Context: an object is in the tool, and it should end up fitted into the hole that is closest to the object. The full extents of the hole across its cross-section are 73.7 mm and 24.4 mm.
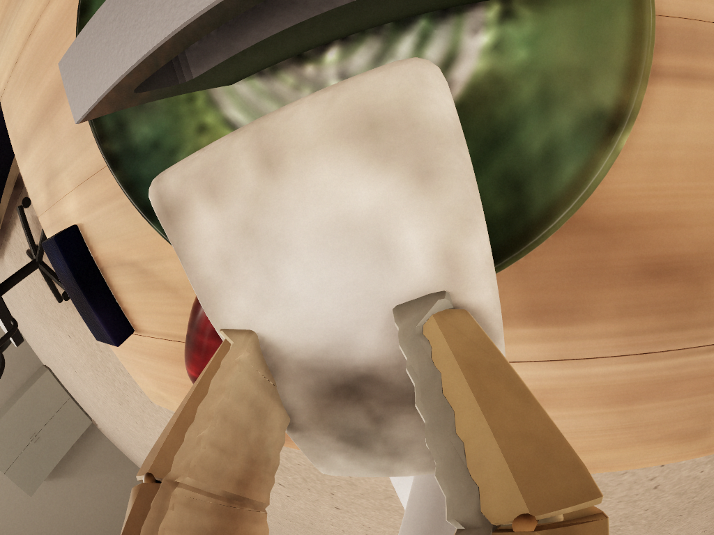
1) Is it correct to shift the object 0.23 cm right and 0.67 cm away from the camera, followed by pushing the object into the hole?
No. Swing the object's rear end 2 degrees left and 6 degrees away from the camera, pivoting on its leading end. Turn it 8 degrees counterclockwise, as seen from its rear end. Then make that move, and slide it straight in.
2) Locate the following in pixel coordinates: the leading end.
x=270, y=115
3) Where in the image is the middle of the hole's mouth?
x=253, y=29
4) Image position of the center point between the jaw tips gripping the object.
x=356, y=310
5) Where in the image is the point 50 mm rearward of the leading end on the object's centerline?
x=351, y=316
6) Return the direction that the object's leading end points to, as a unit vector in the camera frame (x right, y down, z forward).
[-0.34, -0.88, -0.34]
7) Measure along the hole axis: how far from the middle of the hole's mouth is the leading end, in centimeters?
2.18 cm
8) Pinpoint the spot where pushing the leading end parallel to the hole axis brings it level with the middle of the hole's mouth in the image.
x=240, y=24
